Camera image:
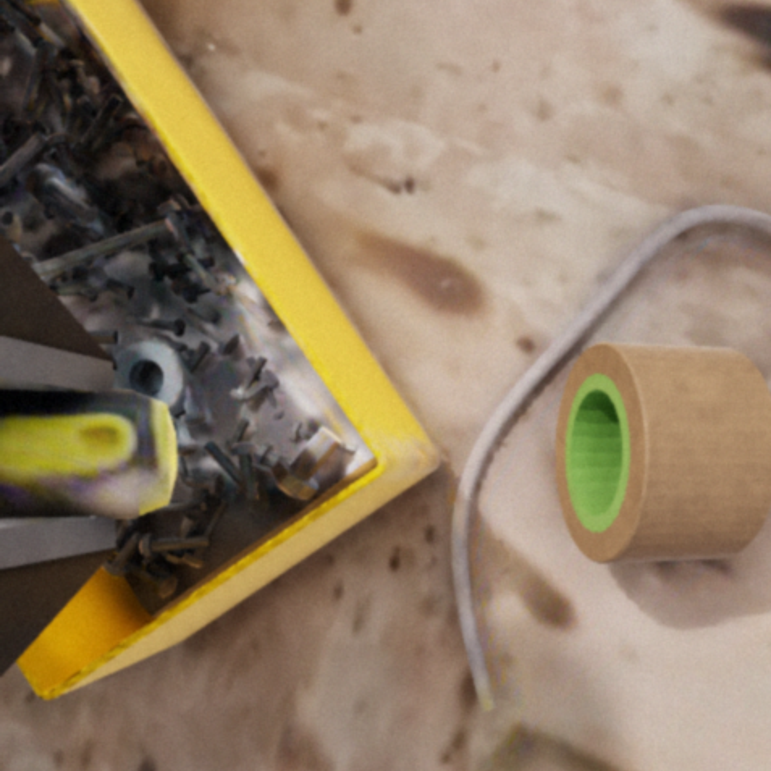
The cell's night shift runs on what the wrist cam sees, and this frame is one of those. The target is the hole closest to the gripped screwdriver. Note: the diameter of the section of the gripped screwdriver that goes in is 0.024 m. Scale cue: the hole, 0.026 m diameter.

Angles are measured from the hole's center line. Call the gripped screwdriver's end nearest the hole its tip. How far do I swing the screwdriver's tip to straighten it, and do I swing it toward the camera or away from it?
5°, toward the camera
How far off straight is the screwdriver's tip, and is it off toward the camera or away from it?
5°, away from the camera
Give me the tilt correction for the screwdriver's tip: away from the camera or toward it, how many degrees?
Toward the camera, 5°
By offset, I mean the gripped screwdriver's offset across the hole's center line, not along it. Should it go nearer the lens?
Yes
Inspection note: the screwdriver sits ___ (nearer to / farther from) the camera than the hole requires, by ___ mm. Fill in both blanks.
Farther from, 13.9 mm
